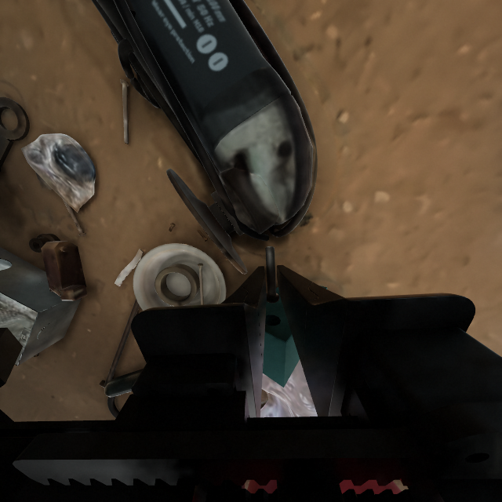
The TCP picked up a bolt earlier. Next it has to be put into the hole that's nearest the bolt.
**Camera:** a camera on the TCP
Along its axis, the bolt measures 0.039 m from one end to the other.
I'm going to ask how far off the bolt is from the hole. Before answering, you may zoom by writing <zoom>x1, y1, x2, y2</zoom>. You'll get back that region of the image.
<zoom>210, 240, 320, 350</zoom>
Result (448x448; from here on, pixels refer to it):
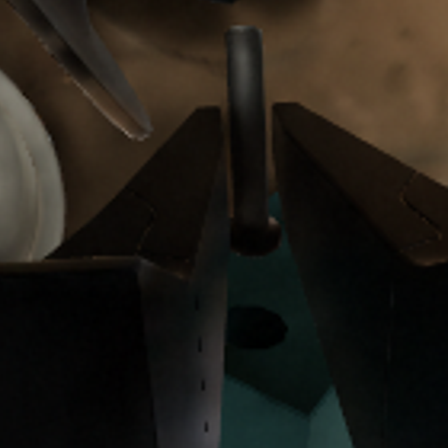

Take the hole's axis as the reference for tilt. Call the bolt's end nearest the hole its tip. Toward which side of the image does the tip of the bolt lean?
Right

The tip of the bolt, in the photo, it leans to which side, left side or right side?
right

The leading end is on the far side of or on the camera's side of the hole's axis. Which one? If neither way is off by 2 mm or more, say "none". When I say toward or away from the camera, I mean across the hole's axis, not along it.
none

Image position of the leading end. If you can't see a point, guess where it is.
(252, 249)

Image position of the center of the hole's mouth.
(250, 326)

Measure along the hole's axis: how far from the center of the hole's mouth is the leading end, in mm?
15 mm

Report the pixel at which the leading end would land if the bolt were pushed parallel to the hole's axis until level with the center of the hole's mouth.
(250, 325)

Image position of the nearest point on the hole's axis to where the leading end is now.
(253, 250)

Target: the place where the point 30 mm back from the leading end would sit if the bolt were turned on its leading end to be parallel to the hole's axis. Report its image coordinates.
(258, 81)
